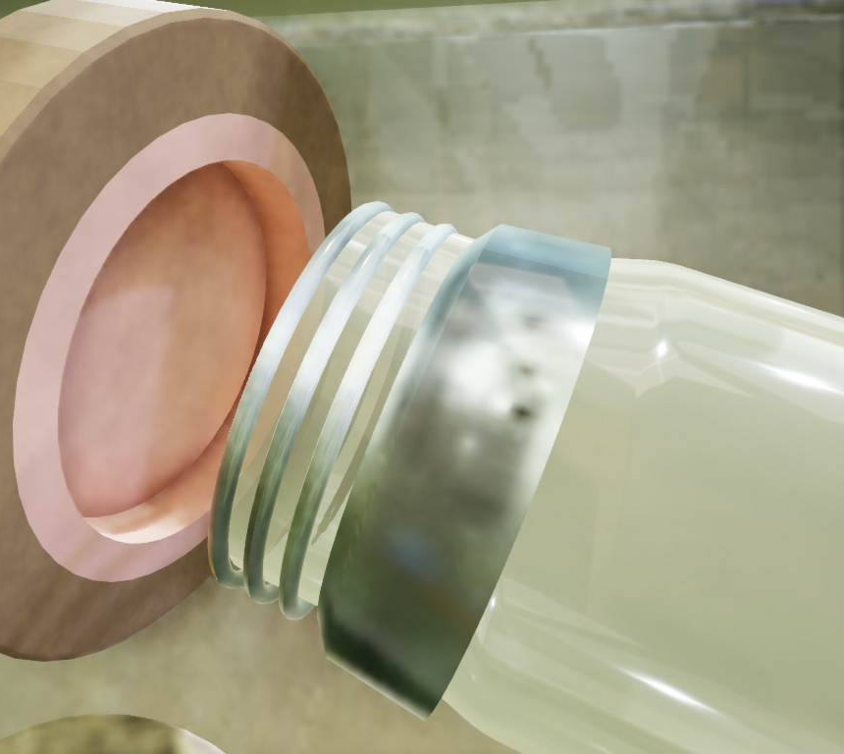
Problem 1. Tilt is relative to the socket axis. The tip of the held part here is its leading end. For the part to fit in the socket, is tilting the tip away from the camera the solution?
Yes
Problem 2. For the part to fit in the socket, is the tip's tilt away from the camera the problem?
No
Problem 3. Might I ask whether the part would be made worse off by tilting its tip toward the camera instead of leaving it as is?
Yes
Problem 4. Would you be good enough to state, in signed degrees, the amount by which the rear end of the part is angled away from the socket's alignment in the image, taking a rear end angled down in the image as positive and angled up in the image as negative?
+2°
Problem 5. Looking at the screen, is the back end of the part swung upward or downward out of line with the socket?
downward
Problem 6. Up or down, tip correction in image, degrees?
Down 2°
